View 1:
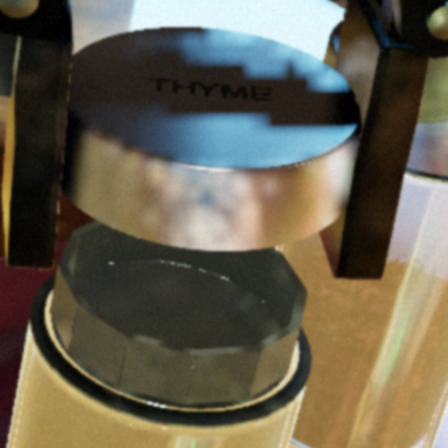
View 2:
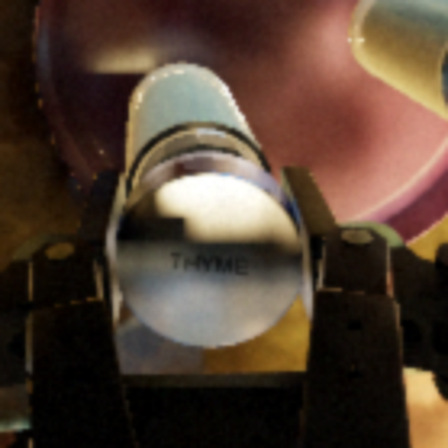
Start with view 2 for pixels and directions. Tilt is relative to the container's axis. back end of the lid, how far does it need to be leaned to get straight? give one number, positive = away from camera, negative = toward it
+2.1°

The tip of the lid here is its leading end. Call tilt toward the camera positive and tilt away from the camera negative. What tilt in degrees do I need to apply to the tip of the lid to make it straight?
+2.1°

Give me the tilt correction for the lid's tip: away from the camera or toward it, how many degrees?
Toward the camera, 2.1°

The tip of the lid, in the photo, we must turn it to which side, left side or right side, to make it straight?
left

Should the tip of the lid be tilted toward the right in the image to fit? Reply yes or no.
no

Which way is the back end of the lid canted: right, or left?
It's canted left.

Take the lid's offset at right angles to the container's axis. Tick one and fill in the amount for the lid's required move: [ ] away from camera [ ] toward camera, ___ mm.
Away from camera, 1.7 mm

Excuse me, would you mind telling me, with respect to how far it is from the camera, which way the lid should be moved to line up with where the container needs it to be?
Farther from the camera

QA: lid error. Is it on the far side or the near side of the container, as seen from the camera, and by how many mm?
Near side, 1.7 mm
